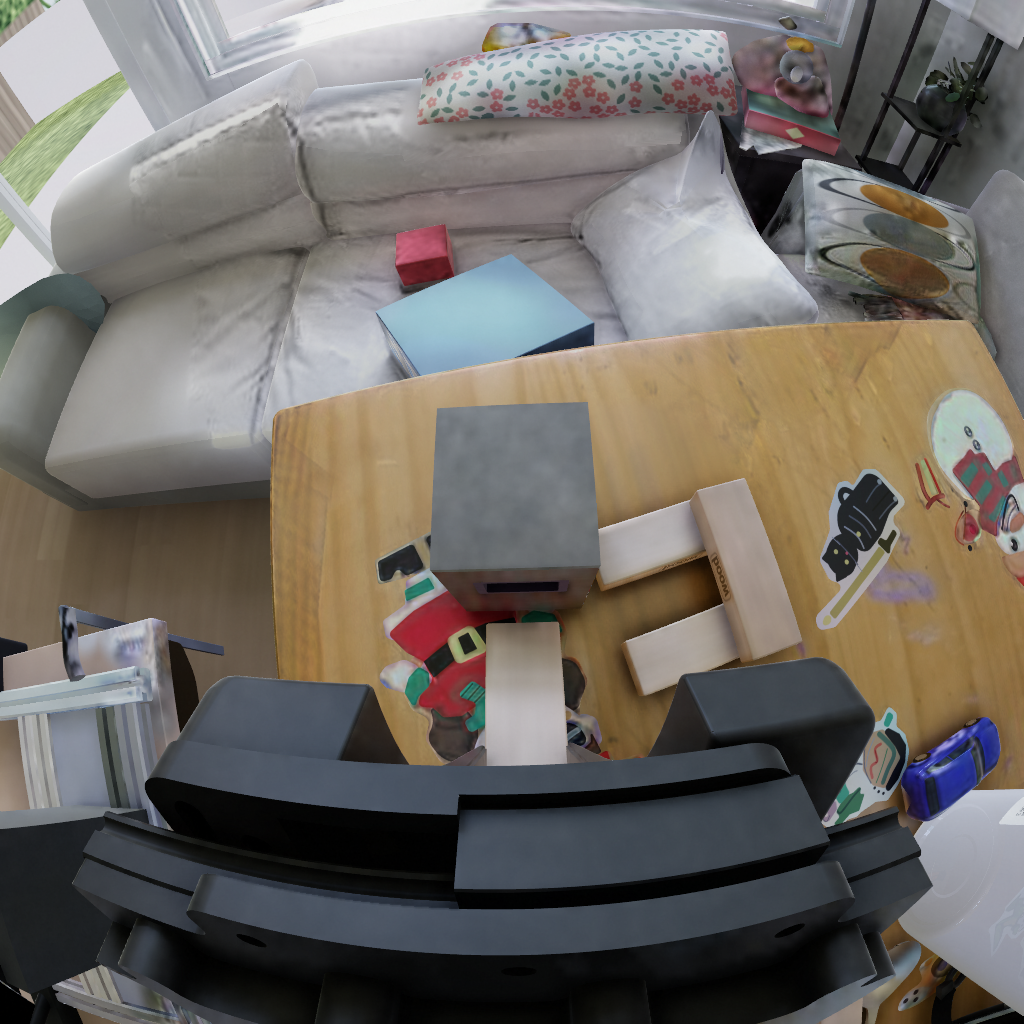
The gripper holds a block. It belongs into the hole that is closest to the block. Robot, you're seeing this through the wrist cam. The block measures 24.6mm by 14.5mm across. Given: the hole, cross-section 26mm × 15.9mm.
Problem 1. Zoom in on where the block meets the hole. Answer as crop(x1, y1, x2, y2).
crop(380, 510, 690, 820)
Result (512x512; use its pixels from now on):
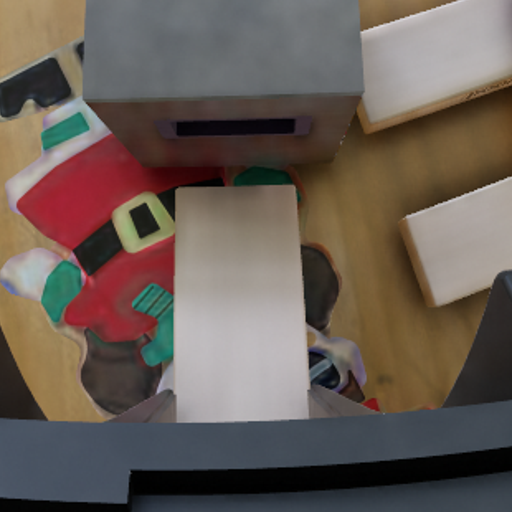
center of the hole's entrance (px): (234, 127)
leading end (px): (235, 202)
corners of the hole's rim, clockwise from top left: (168, 121), (296, 118), (294, 133), (176, 136)
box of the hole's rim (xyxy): [168, 118, 296, 136]
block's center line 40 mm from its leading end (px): (241, 382)
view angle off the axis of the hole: 78 degrees
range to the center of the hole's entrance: 18.3 cm
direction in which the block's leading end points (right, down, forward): [-0.02, -0.73, 0.68]
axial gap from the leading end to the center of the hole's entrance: 15.6 mm
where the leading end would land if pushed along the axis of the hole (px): (234, 130)
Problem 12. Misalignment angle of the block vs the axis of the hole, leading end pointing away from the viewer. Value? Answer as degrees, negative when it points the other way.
23
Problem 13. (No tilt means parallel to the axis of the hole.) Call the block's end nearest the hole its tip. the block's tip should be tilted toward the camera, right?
yes
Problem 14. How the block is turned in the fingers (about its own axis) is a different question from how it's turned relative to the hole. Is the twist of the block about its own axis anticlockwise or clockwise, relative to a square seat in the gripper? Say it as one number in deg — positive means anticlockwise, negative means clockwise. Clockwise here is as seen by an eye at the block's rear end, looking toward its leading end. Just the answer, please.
-1
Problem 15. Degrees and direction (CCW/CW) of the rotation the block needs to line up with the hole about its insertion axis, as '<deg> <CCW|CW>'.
2 CCW
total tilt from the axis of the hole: 23 degrees
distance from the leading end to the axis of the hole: 2.3 mm
